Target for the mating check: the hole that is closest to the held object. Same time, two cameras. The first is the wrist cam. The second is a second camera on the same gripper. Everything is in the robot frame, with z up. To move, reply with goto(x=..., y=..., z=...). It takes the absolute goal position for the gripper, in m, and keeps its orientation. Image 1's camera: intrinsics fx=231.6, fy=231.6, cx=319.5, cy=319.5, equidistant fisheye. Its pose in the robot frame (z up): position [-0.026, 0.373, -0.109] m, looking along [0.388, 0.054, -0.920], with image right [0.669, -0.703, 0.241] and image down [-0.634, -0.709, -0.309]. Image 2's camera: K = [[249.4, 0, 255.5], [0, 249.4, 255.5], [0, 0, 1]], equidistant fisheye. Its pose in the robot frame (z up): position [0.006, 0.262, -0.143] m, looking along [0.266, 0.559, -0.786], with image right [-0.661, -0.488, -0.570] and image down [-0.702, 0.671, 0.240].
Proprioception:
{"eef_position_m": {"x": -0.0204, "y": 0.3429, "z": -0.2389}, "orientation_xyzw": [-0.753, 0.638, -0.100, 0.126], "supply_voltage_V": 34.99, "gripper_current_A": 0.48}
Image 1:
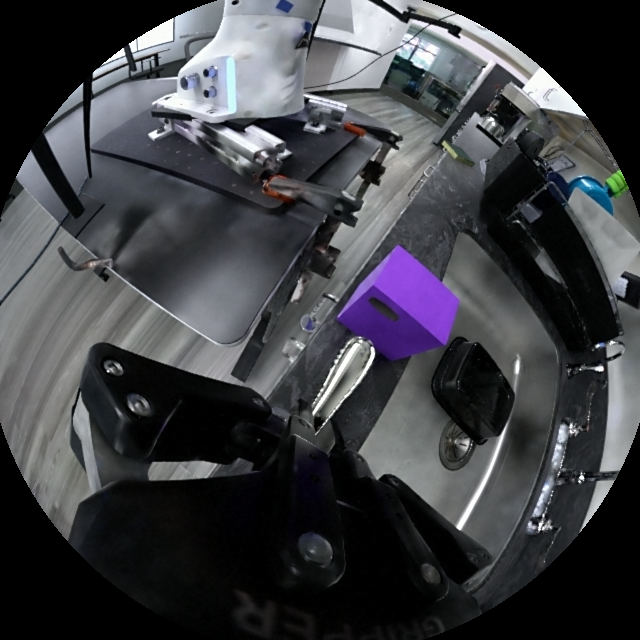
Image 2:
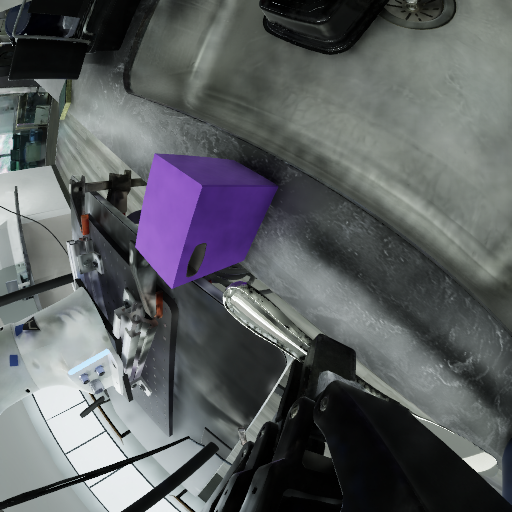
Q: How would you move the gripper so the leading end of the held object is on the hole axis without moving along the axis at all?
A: goto(x=-0.0204, y=0.3431, z=-0.2392)
